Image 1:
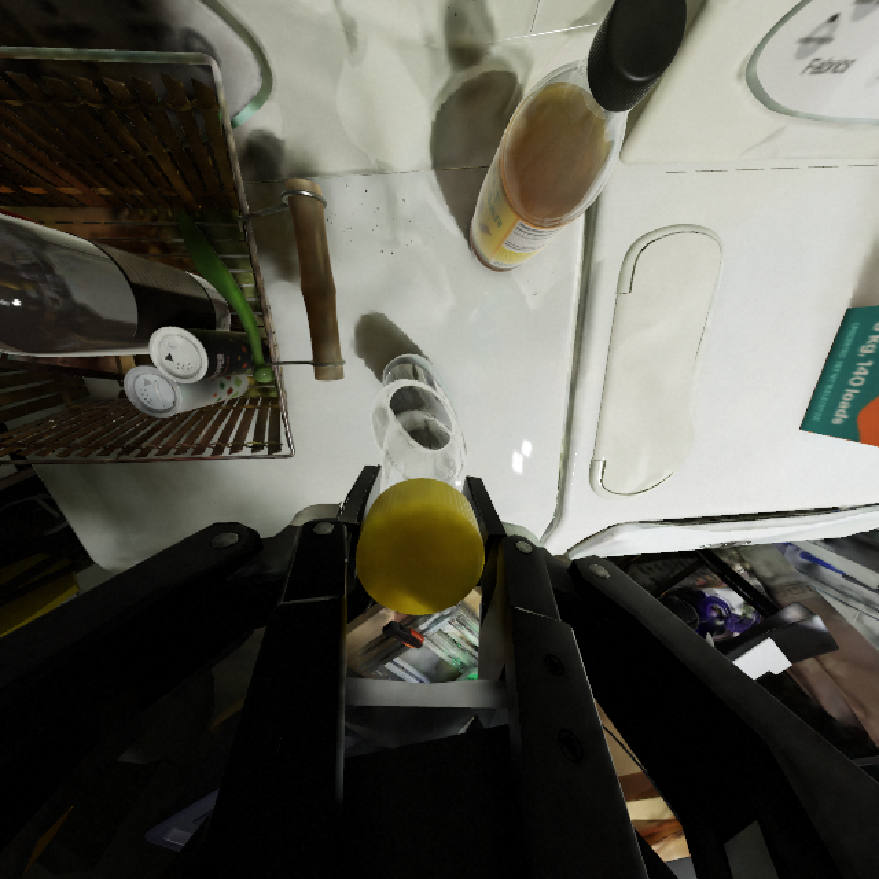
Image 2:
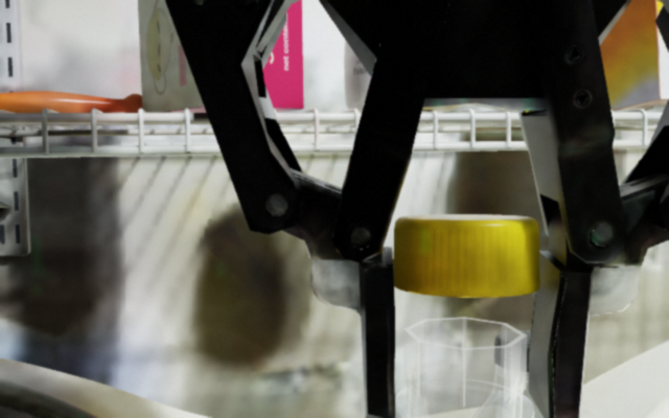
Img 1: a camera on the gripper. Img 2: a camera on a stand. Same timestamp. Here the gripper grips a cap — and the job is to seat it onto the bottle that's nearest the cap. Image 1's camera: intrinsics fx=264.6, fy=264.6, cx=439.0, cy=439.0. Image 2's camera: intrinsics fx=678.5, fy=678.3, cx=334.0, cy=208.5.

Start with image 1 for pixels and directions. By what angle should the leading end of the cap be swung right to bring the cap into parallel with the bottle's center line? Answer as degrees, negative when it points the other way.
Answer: 0.1
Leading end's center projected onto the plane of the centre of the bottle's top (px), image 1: (421, 508)
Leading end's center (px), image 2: (465, 286)
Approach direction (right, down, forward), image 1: [-0.05, -0.32, 0.95]

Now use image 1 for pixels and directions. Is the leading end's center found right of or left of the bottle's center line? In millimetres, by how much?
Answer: Right, 0.2 mm
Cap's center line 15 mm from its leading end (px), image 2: (465, 224)
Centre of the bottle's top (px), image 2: (464, 331)

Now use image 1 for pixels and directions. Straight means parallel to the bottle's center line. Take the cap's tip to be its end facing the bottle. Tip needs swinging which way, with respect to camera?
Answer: Toward the camera.
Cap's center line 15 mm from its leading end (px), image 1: (421, 561)
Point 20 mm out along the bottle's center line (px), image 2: (465, 250)
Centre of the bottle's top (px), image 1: (421, 510)
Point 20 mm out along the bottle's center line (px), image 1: (420, 550)
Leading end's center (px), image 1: (421, 528)
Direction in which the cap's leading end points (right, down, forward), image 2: [0.00, 1.00, 0.03]

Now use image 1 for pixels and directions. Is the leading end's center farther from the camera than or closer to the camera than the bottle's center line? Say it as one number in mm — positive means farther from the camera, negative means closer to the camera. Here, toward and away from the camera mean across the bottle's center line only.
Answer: -0.8
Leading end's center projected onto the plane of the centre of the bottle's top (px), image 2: (464, 330)
